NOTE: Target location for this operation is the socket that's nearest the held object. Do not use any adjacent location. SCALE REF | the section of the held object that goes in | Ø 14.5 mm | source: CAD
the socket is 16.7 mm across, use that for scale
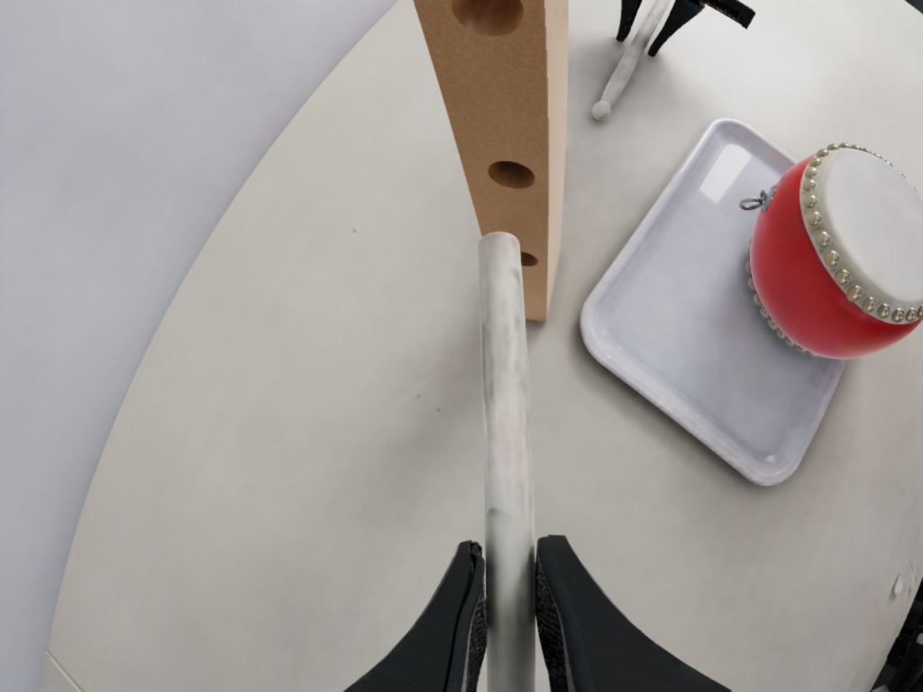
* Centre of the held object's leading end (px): [498, 239]
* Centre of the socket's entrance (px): [511, 175]
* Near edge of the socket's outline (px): [514, 162]
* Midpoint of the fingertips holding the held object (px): [510, 562]
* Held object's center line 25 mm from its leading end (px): [501, 306]
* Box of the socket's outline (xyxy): [487, 161, 535, 188]
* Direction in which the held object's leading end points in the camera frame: [-0.01, -0.95, 0.30]
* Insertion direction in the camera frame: [0.24, -0.95, 0.20]
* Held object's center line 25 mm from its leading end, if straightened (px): [481, 306]
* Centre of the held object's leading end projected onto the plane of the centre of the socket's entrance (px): [510, 189]
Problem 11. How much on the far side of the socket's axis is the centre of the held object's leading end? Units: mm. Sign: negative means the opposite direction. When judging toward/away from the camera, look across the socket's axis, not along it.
+9
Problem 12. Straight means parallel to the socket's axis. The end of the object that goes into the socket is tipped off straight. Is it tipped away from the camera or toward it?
away
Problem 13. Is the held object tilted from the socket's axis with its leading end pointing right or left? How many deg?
14.3° left
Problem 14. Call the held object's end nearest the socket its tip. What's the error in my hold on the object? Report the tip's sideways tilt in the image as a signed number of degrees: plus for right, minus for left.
-14.3°
